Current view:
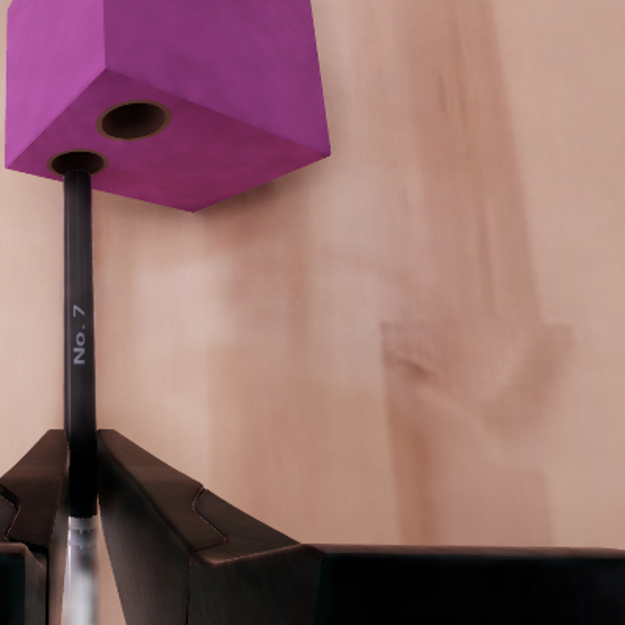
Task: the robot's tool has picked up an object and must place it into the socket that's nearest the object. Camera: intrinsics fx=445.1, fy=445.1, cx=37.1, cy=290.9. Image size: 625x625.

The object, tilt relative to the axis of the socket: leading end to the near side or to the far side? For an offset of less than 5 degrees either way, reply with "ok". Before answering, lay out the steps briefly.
If it were straight, the object would be seen about 64° from end-on
It's seen about 66° from end-on
Its rear end leans 66 - 64 = 2° to the far side, so its leading end points to the near side
Answer: ok
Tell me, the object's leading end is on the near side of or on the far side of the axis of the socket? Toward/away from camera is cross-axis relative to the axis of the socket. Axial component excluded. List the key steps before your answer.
Leading end at (77, 171), socket at (77, 164)
Gap along the axis ≈ 0.2 mm
Pushed straight in, it lands at (77, 170)
Its miss has a component of 5.9 px to the far side
Scale that way ≈ 1.85 px/mm
Offset = 5.9 / 1.85 = 3.2 mm
Answer: far side
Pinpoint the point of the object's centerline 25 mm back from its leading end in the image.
(78, 268)
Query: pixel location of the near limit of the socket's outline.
(77, 151)
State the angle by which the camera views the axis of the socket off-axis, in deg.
63
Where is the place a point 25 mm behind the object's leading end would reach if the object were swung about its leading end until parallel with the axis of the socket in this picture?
(78, 267)
